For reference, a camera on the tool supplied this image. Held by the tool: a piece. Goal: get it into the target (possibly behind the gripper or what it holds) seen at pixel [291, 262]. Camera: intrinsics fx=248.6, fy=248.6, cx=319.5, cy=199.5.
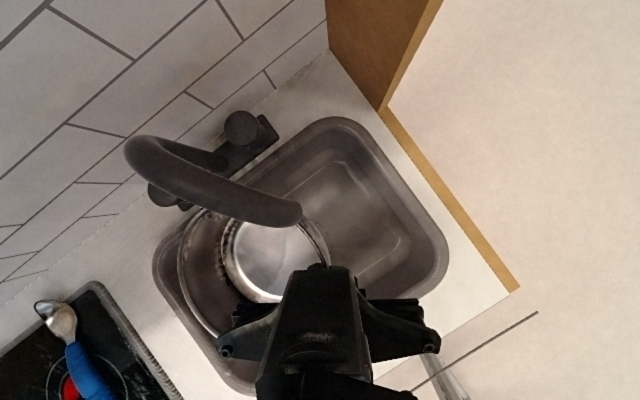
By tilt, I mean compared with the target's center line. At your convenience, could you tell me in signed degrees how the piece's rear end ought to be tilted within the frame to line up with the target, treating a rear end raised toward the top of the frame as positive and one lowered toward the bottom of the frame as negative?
+10°

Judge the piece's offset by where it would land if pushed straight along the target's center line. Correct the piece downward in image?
Yes

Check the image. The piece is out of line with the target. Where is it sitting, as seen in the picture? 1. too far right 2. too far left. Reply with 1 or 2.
2

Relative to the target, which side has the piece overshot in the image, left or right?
Left

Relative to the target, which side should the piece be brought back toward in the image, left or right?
Right

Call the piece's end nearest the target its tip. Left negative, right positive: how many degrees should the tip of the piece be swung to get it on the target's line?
-9°
